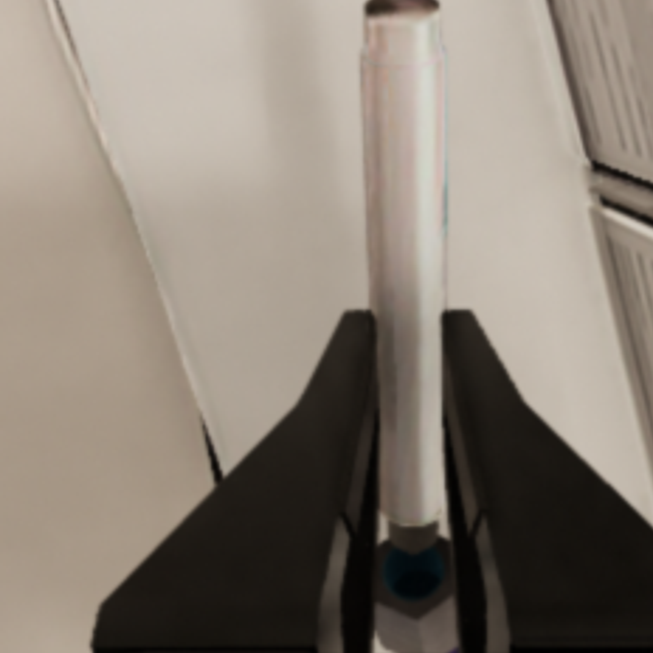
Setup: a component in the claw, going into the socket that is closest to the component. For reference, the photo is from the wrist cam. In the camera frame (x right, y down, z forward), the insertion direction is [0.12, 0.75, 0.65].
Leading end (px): (413, 552)
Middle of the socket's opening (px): (413, 570)
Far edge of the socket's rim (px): (408, 543)
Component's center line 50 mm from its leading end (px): (408, 331)
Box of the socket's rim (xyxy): [384, 542, 442, 598]
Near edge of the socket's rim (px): (418, 598)
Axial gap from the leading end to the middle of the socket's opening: 0.6 mm
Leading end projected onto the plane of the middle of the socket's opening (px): (413, 554)
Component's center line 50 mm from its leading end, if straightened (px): (383, 388)
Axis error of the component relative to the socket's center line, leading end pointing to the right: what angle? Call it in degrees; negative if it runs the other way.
-6.7
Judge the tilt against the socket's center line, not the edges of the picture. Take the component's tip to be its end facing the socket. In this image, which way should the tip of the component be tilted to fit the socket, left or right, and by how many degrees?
Right, 6.7 degrees
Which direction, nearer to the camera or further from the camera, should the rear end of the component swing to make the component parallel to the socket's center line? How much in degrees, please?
Nearer, 13.1°
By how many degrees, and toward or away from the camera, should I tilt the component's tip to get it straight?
13.1 degrees, away from the camera.
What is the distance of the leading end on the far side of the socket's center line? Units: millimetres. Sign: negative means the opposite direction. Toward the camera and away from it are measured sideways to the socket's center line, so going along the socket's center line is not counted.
3.0
